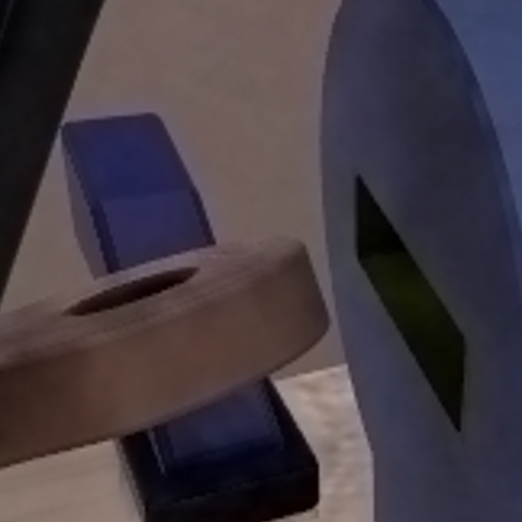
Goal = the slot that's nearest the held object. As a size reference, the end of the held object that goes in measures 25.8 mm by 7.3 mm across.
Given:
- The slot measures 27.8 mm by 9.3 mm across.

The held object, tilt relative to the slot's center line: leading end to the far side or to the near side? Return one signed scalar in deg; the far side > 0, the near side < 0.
-6.6

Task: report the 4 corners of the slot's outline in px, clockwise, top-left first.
(355, 170), (466, 340), (460, 437), (356, 257)

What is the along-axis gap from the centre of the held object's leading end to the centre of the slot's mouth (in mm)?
7.4

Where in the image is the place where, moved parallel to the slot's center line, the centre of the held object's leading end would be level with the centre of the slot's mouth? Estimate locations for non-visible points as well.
(405, 265)

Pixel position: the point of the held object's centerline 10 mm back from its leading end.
(190, 321)

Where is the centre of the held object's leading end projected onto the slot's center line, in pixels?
(316, 307)

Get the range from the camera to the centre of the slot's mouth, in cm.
9.8 cm

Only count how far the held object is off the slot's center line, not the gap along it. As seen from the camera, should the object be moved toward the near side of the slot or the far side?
far

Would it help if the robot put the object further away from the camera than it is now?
Yes

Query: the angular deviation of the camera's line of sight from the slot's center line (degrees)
74.0

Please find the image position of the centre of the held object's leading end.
(316, 278)

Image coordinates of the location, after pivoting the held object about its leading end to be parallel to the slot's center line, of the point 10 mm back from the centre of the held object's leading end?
(185, 298)

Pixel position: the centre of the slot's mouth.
(404, 293)

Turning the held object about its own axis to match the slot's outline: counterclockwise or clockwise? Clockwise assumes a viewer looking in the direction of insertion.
Clockwise

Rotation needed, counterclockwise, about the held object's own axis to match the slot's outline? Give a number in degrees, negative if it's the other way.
-24.1
